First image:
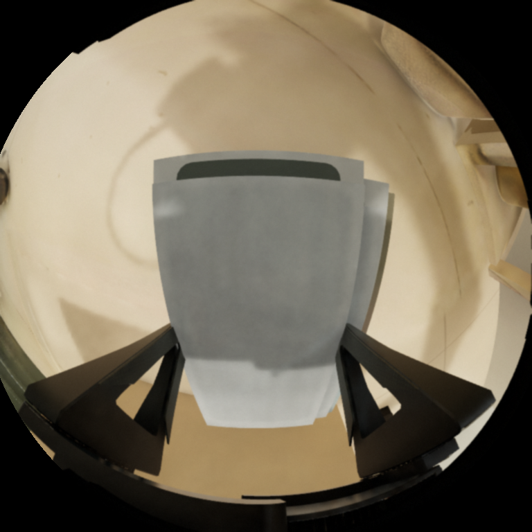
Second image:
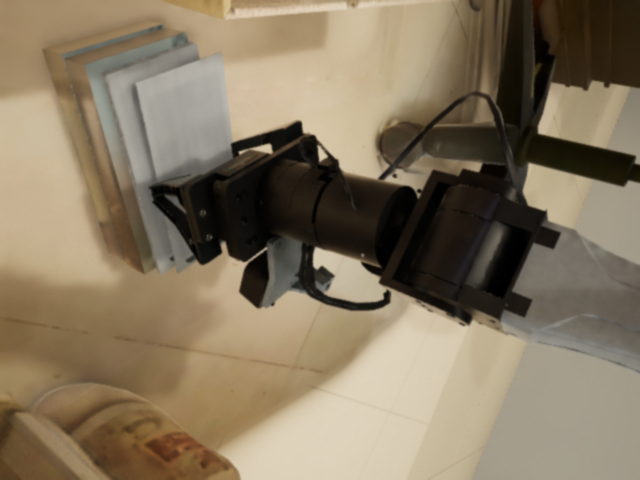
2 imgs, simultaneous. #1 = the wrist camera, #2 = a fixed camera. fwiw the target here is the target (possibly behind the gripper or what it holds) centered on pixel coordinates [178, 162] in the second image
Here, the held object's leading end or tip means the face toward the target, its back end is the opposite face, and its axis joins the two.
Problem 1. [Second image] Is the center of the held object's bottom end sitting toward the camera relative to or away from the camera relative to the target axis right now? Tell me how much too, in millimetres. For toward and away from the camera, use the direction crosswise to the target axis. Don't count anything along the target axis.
Away, 17.7 mm
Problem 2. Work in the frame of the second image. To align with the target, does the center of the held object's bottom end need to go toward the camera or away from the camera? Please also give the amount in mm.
Toward, 17.7 mm
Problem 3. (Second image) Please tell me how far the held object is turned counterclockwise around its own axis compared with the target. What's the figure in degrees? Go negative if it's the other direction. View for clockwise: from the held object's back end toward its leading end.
-0.6
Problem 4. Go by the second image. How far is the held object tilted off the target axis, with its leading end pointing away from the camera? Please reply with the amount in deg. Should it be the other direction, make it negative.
-0.8
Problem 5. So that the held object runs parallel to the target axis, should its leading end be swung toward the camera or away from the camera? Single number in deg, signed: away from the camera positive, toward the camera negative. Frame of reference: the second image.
0.8
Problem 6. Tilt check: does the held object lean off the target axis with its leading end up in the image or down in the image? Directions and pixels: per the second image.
Up
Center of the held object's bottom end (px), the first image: (258, 351)
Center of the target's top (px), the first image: (284, 358)
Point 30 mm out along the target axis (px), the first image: (291, 404)
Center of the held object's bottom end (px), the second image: (197, 169)
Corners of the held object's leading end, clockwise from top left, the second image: (135, 82), (220, 51), (242, 230), (177, 273)
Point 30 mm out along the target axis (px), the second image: (203, 172)
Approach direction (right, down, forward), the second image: [-0.79, -0.32, 0.52]
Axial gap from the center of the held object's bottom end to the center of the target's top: 4.8 mm
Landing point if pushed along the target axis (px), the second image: (193, 167)
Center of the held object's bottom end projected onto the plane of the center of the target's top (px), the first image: (258, 344)
